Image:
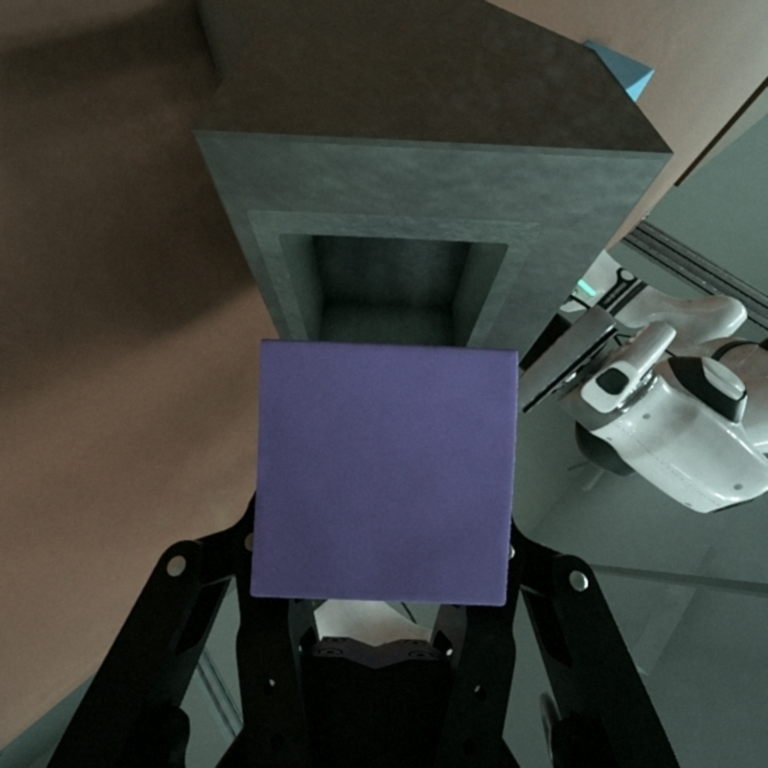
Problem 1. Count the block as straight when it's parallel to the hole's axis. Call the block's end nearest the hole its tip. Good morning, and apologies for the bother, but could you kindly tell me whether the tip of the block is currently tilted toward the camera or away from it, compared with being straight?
Toward
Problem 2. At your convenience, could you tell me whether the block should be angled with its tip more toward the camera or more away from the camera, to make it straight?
Away
